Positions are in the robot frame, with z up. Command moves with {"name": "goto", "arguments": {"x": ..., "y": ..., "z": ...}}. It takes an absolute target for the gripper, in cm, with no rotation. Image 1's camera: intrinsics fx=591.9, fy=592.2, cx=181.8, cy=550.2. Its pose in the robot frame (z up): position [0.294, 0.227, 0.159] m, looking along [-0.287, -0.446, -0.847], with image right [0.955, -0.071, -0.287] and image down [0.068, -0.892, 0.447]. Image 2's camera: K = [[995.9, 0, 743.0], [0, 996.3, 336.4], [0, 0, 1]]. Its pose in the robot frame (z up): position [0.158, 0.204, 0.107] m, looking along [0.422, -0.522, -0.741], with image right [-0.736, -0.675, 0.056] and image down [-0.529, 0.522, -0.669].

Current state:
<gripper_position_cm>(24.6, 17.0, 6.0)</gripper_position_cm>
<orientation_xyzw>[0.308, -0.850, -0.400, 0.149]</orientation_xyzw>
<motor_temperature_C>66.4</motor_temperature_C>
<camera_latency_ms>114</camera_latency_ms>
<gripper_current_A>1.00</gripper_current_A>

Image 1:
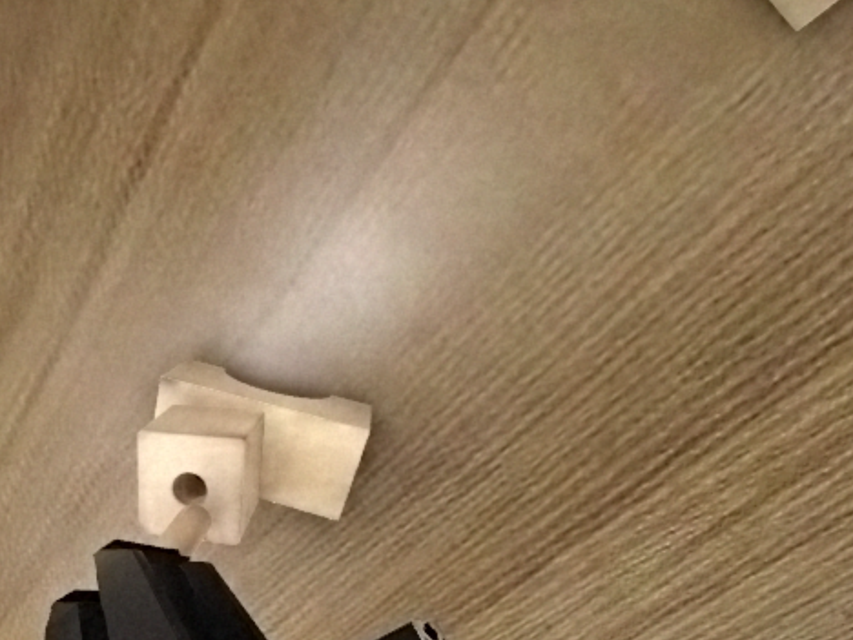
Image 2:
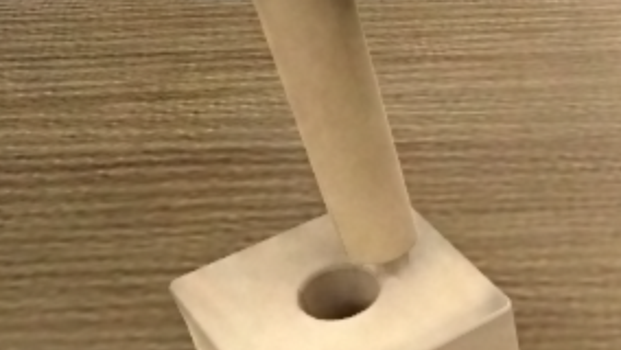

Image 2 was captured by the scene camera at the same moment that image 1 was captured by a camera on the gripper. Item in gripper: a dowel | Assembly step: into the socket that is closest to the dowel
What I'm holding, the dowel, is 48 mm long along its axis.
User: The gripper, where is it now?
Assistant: (24.6, 17.0, 6.0)
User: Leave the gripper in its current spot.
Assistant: {"name": "goto", "arguments": {"x": 24.6, "y": 17.0, "z": 6.0}}
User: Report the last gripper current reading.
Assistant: 1.00 A
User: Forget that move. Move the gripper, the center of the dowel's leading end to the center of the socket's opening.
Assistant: {"name": "goto", "arguments": {"x": 24.4, "y": 17.8, "z": 5.8}}
